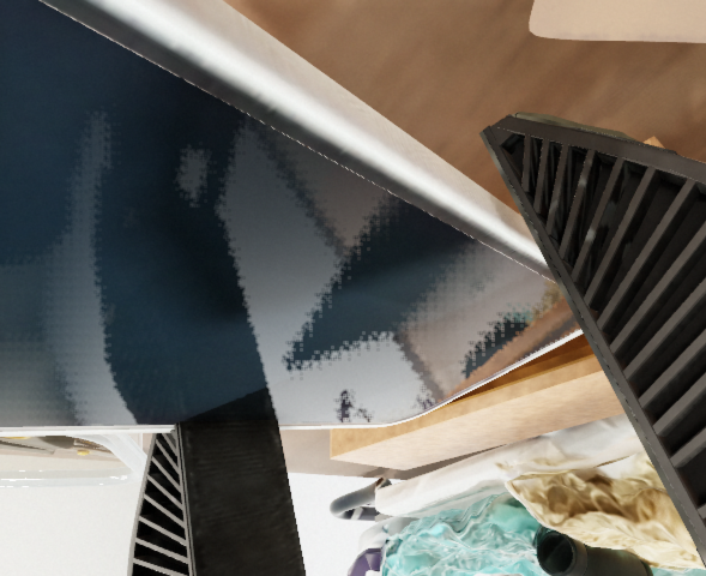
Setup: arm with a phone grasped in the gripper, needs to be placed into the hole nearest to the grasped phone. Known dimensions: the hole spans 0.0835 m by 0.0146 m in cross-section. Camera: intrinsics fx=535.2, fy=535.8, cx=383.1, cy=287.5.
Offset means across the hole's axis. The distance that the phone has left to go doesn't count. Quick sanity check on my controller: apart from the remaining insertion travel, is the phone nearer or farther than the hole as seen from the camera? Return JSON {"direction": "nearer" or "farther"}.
{"direction": "nearer"}
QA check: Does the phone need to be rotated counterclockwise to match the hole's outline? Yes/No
No
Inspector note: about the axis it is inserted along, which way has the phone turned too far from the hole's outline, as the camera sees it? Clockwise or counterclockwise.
counterclockwise
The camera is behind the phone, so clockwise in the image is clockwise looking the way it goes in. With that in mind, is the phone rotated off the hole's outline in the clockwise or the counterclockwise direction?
It's rotated off in the counterclockwise direction.
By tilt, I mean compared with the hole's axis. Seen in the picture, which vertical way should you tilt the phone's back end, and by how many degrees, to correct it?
Up, 5°
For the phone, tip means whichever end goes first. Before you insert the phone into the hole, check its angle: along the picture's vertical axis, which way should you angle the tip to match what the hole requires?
Down
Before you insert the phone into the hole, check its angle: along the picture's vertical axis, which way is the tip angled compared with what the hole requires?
Up
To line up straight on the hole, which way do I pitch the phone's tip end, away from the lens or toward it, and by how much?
Toward the lens, 14°
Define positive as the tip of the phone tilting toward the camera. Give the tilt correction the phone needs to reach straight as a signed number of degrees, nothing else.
14
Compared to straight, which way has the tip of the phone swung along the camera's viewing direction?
Away from the camera
